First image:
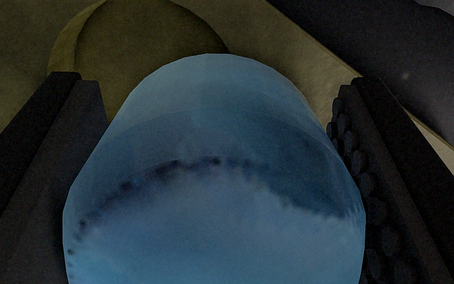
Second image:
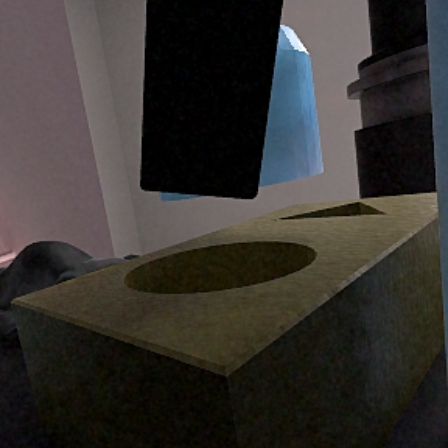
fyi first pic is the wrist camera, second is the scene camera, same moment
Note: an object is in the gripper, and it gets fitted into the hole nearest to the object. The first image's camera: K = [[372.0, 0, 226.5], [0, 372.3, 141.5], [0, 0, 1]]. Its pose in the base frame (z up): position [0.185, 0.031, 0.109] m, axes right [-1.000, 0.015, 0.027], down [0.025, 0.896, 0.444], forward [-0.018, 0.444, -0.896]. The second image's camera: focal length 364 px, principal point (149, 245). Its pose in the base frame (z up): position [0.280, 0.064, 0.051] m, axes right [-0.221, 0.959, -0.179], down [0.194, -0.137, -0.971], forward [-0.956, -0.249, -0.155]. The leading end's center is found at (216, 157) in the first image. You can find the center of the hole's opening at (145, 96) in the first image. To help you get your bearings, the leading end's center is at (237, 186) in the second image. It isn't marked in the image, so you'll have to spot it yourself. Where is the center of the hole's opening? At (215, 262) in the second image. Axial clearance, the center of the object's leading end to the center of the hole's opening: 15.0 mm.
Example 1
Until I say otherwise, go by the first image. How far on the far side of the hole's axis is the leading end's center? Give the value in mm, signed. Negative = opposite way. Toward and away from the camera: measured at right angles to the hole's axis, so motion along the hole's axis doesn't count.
2.7
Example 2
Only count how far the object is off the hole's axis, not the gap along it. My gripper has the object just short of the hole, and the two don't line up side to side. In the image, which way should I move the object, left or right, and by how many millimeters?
Left, 16.4 mm
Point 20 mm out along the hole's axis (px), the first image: (124, 137)
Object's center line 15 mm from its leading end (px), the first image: (216, 204)
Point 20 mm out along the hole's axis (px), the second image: (200, 170)
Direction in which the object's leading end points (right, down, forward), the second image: [0.19, 0.97, 0.16]
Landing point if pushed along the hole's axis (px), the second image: (245, 245)
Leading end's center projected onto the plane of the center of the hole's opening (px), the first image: (216, 124)
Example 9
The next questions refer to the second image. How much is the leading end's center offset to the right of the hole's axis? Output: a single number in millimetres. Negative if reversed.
7.5
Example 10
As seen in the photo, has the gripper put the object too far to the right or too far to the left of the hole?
It has put it too far to the right.
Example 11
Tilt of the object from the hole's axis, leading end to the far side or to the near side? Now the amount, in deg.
1° to the far side
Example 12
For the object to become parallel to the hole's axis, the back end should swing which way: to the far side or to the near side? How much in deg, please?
1° to the far side
